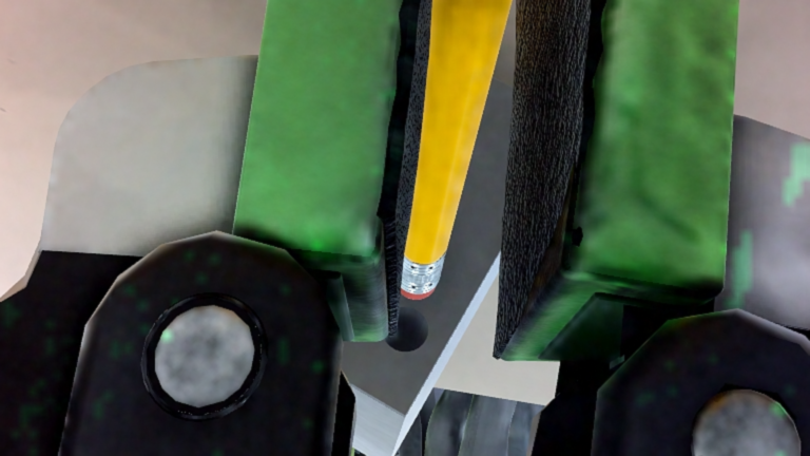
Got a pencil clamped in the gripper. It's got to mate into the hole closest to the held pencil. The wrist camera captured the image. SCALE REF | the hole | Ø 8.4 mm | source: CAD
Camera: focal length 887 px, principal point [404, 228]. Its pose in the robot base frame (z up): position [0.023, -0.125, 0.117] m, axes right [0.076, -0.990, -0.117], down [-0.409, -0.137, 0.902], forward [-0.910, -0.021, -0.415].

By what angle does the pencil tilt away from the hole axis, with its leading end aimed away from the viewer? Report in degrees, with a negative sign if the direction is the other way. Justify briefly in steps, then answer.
Leading end at [415, 282]
50 mm back along its center line: [447, 123]
If it were straight, that would be at [454, 123]
The difference has a component of 2.2 px toward the viewer
At about 7.74 px/mm, that's 2.2 / 7.74 = 0.3 mm
Its rear end leans asin(0.3 / 50) = 0° that way
So: 0
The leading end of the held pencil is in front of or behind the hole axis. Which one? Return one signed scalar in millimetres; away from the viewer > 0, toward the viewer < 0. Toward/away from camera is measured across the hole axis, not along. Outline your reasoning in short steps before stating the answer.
Leading end at [415, 282], hole at [404, 329]
Gap along the axis ≈ 18.5 mm
Pushed straight in, it lands at [406, 318]
Its miss has a component of 10.7 px away from the viewer
Scale that way ≈ 5.28 px/mm
Offset = 10.7 / 5.28 = 2.0 mm
So: 2.0
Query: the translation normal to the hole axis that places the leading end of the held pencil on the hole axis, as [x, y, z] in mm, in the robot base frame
[0.0, 0.1, 2.0]
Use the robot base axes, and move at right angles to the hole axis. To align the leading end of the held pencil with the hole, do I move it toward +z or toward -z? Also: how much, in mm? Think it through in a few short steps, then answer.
Move to the right ≈ 0.1 mm, along [0.00, -0.99, 0.11]
Move away from the viewer ≈ -2.0 mm, along [0.00, -0.11, -0.99]
z: 0.1 × 0.11 + -2.0 × -0.99 = 2.0 mm
So: +z, 2.0 mm
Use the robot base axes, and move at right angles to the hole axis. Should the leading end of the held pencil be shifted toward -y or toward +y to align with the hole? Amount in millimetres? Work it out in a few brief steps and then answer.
Move to the right ≈ 0.1 mm, along [0.00, -0.99, 0.11]
Move away from the viewer ≈ -2.0 mm, along [0.00, -0.11, -0.99]
y: 0.1 × -0.99 + -2.0 × -0.11 = 0.1 mm
So: +y, 0.1 mm
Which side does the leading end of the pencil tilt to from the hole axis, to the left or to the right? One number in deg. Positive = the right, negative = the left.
1
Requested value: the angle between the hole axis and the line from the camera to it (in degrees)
18 degrees
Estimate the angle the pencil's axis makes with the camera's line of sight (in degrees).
21 degrees
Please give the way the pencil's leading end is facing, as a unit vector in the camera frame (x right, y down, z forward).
[-0.06, 0.41, 0.91]
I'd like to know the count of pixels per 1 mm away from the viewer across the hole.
5.3
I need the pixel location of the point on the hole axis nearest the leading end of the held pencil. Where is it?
[413, 294]
